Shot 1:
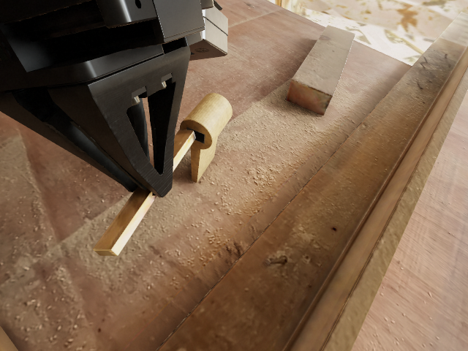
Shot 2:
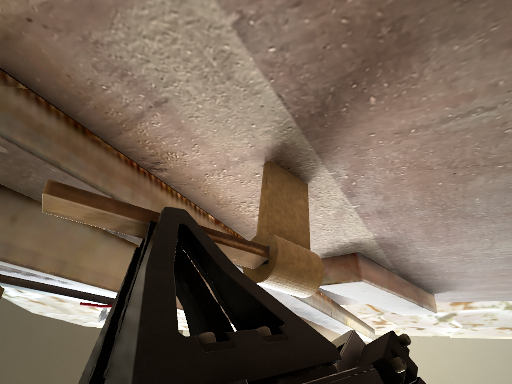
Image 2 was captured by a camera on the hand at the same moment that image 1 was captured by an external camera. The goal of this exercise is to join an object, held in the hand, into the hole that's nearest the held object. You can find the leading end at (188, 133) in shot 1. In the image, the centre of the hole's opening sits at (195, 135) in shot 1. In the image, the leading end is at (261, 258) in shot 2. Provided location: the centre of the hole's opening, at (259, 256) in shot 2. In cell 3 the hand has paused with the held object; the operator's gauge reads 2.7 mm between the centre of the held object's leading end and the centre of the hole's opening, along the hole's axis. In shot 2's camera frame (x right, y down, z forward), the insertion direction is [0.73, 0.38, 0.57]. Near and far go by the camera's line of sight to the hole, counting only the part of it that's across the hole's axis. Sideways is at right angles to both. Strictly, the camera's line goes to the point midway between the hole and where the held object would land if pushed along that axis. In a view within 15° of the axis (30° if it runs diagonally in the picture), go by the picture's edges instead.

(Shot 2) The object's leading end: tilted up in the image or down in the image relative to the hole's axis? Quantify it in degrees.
up, 3°
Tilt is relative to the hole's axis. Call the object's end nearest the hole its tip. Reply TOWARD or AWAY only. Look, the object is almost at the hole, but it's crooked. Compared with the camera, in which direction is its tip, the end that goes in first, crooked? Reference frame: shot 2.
TOWARD
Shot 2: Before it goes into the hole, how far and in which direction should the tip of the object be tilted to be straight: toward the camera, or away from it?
4° away from the camera
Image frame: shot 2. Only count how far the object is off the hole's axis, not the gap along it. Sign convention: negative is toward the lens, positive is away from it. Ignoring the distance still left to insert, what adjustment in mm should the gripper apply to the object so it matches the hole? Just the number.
5.4
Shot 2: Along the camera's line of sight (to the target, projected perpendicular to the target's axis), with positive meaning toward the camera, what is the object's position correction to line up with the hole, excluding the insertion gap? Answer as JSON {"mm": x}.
{"mm": -5.4}
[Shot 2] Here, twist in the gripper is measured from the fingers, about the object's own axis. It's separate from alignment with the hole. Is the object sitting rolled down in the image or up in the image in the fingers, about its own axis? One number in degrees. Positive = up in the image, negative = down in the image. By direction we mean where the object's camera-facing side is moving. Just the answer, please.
-5
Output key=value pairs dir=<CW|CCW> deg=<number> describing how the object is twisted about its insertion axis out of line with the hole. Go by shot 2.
dir=CCW deg=19
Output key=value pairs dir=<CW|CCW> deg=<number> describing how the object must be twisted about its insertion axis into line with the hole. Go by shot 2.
dir=CW deg=19
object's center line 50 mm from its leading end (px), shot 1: (154, 181)
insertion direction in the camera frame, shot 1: [0.39, -0.70, 0.60]
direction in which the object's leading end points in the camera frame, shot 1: [0.31, -0.72, 0.62]
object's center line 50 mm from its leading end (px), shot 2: (173, 232)
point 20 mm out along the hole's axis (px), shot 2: (230, 246)
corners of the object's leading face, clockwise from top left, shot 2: (253, 258), (267, 246), (270, 258), (255, 269)
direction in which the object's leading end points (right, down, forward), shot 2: [0.78, 0.34, 0.53]
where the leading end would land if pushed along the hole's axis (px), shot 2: (265, 259)
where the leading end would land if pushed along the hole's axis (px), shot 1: (189, 130)
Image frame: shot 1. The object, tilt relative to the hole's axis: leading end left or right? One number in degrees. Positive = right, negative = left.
-3
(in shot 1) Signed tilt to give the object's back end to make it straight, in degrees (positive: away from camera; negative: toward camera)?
+3°
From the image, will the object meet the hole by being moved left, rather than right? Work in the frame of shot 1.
No
